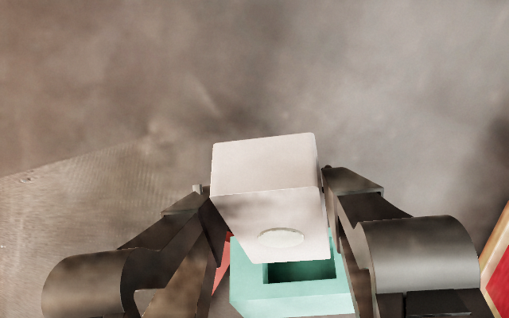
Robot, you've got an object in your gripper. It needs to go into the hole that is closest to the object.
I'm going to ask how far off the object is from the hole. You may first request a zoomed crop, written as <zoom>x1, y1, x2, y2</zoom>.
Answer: <zoom>180, 128, 370, 318</zoom>
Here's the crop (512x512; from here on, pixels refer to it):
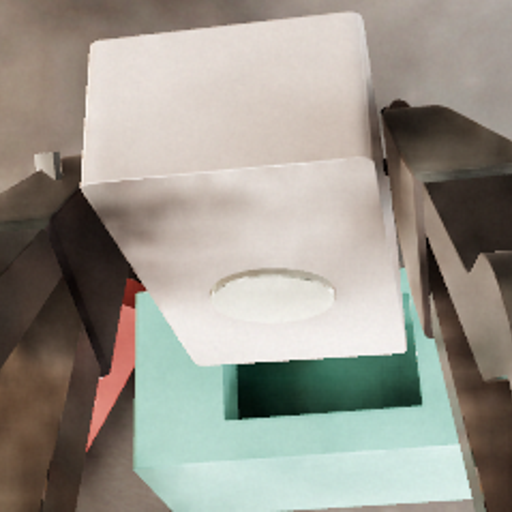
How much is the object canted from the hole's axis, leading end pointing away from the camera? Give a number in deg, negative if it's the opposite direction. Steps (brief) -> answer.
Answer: If it were straight, the object would be seen about 23° from end-on
It's seen about 22° from end-on
Its back end leans 23 - 22 = 1° towards the camera, so its leading end points away from the camera
Answer: +1
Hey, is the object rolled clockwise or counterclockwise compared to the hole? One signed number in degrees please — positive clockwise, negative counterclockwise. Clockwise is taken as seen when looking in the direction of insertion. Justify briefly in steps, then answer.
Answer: Across its leading end, its midline runs from (197, 307) to (401, 293)
Matched to the hole, that would run from (197, 310) to (401, 290)
So it's rolled about 1° clockwise
Answer: +1
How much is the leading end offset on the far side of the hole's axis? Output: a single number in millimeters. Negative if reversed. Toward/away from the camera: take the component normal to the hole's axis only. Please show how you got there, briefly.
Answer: Leading end at (297, 300), hole at (317, 355)
Gap along the axis ≈ 22.1 mm
Pushed straight in, it lands at (312, 345)
Its miss has a component of 11.7 px away from the camera
Scale that way ≈ 5.23 px/mm
Offset = 11.7 / 5.23 = 2.2 mm
Answer: +2.2
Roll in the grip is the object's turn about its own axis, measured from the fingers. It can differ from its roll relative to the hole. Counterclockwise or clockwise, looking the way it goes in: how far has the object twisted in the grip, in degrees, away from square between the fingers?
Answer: clockwise, 2 degrees
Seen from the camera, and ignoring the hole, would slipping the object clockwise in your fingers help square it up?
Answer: No
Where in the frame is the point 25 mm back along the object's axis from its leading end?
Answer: (275, 240)
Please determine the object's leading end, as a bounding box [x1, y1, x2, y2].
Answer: [196, 236, 407, 366]
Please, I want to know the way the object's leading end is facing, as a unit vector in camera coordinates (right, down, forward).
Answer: [0.20, 0.52, 0.83]
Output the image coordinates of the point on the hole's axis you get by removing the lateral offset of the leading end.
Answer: (303, 311)
